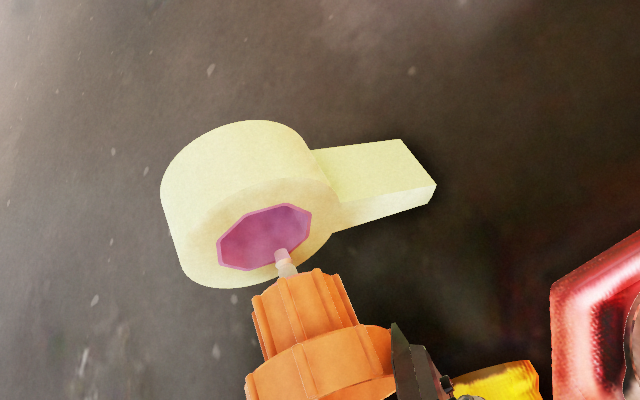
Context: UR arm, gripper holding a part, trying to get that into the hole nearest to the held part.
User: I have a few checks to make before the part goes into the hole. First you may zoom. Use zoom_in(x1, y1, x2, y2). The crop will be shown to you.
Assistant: zoom_in(110, 60, 450, 400)
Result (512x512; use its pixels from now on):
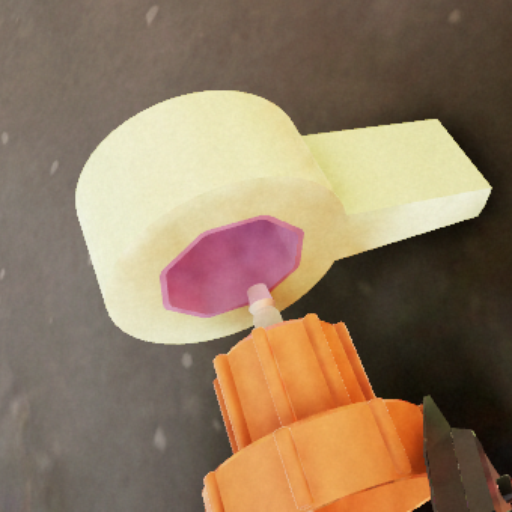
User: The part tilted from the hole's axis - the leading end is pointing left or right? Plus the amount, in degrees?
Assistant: Right, 5°
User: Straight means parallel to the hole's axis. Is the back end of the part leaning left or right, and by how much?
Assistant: Left, 5°
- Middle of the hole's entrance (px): (234, 269)
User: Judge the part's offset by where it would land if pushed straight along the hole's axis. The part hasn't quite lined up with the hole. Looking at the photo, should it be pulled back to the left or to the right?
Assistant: It should be pulled back to the left.
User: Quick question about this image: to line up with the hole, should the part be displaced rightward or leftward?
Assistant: It should be displaced leftward.
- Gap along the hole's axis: 5 mm
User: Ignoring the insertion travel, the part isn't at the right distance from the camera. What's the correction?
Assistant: Bring it closer to the camera.
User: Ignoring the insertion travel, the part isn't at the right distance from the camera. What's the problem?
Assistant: It's too far from the camera.
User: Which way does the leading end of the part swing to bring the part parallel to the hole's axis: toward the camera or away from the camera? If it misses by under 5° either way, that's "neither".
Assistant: neither
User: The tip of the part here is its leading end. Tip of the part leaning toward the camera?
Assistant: Yes
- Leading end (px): (256, 289)
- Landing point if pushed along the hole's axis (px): (250, 277)
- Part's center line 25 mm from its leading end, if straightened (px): (288, 357)
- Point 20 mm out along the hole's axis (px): (258, 323)
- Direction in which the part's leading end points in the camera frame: [-0.34, -0.77, 0.54]
